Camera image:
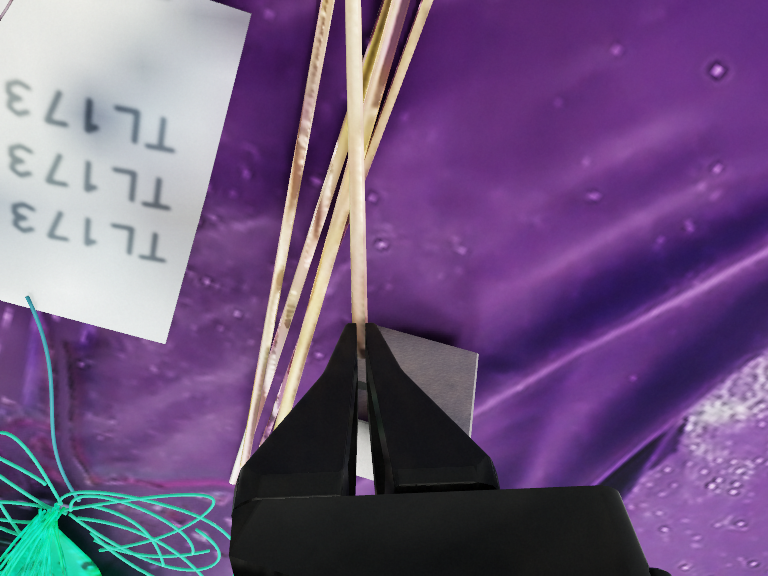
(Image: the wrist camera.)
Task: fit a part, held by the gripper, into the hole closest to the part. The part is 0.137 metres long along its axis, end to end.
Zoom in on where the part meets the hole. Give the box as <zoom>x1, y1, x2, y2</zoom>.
<zoom>310, 260, 460, 410</zoom>
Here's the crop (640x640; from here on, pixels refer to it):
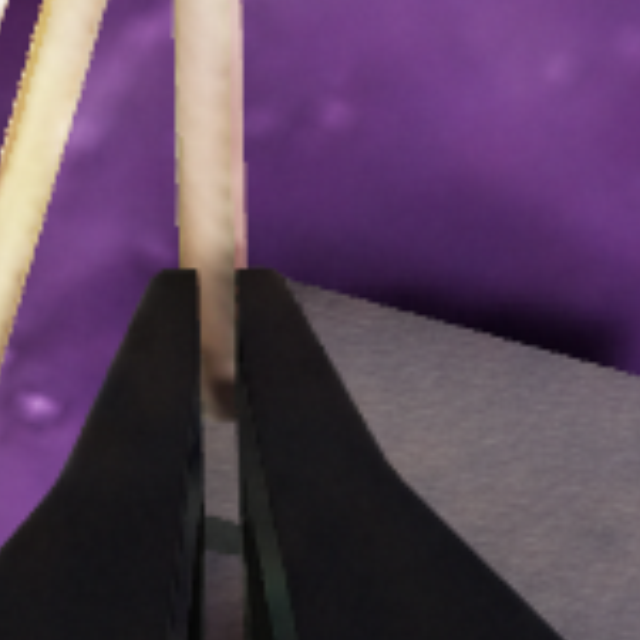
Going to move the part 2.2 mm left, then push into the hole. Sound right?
No. That move goes the wrong way. Swing the part's rear end 10° right and 7° to the far side, pivoting on its leading end. Move the part 2.2 mm right. Then slide it straight in.
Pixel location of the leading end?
[215, 409]
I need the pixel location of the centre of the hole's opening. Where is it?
[217, 534]
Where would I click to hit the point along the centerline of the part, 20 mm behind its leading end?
[211, 196]
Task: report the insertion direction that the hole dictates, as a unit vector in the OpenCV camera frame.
[-0.19, 0.86, 0.48]
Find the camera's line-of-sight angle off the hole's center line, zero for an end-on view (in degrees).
51
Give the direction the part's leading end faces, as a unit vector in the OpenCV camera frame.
[-0.01, 0.82, 0.57]
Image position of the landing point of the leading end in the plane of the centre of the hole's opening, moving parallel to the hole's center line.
[190, 528]
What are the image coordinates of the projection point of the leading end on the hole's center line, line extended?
[244, 414]
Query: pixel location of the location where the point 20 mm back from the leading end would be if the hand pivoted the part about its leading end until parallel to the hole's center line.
[263, 185]
